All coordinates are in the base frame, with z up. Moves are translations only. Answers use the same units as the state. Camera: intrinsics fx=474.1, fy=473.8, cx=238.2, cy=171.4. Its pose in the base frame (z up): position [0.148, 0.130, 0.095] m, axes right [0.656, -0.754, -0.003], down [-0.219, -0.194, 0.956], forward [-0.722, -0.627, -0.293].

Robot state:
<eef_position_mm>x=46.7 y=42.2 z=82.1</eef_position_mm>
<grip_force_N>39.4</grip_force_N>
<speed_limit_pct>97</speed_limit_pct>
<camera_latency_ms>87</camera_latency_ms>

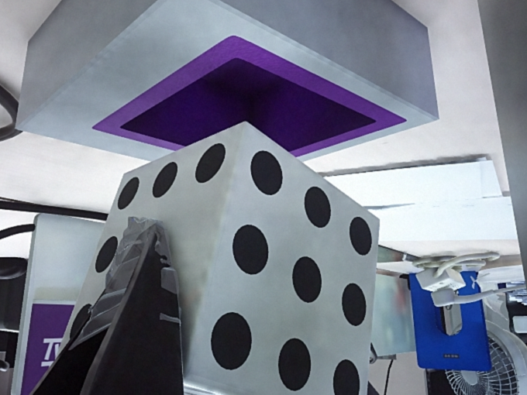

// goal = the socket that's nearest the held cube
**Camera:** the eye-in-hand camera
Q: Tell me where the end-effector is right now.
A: x=46.7 y=42.2 z=82.1

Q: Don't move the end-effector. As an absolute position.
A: x=46.7 y=42.2 z=82.1

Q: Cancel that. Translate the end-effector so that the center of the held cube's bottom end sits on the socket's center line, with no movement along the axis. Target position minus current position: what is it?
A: x=-4.3 y=-3.0 z=0.0
